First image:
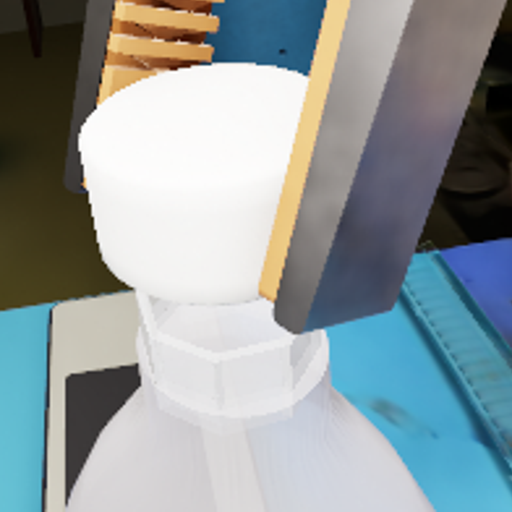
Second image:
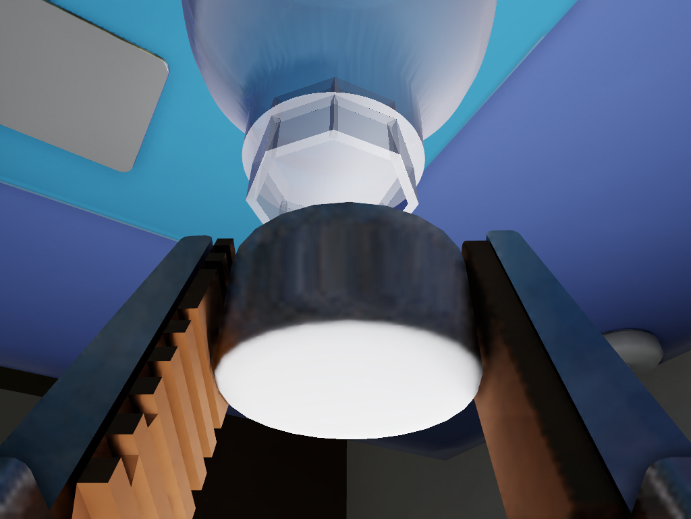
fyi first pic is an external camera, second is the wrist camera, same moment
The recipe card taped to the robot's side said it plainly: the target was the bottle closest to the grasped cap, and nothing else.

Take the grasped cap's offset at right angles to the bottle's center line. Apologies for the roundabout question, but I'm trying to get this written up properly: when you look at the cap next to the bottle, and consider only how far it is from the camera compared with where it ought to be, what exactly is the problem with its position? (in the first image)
It's too close to the camera
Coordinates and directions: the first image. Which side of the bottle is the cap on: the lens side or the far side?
the lens side
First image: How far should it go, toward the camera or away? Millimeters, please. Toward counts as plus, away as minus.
-2.8 mm
